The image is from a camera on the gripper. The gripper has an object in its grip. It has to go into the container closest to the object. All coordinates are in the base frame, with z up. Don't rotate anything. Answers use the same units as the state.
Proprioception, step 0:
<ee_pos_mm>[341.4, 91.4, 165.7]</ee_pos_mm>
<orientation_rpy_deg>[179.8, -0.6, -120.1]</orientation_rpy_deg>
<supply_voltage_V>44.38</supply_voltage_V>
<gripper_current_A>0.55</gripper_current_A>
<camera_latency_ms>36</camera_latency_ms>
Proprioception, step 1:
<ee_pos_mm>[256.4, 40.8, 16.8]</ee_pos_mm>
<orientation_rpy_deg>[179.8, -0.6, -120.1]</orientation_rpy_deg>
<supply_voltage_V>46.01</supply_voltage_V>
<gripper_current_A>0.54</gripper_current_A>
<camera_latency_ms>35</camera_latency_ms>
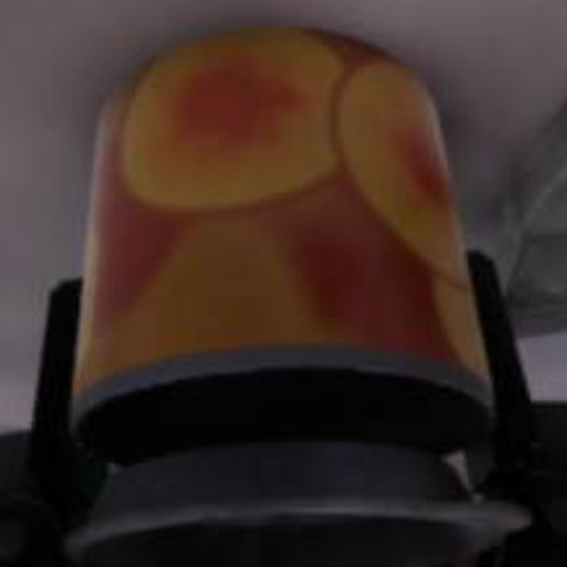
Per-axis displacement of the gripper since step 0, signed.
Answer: [-85.0, -50.6, -148.9]
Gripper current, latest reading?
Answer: 0.54 A
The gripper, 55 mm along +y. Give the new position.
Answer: [256.4, 95.8, 16.8]
